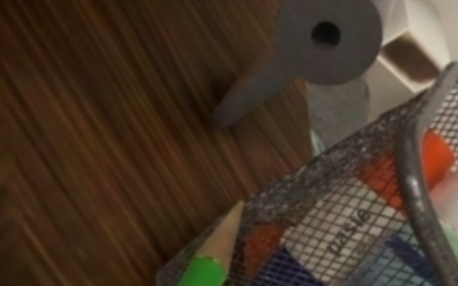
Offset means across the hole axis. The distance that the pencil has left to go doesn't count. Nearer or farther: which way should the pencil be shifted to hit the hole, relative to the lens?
Nearer
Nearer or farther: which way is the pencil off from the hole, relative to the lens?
Farther
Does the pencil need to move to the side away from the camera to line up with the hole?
No
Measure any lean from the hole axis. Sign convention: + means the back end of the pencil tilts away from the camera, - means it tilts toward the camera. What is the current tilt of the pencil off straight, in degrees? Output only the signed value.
-3.8
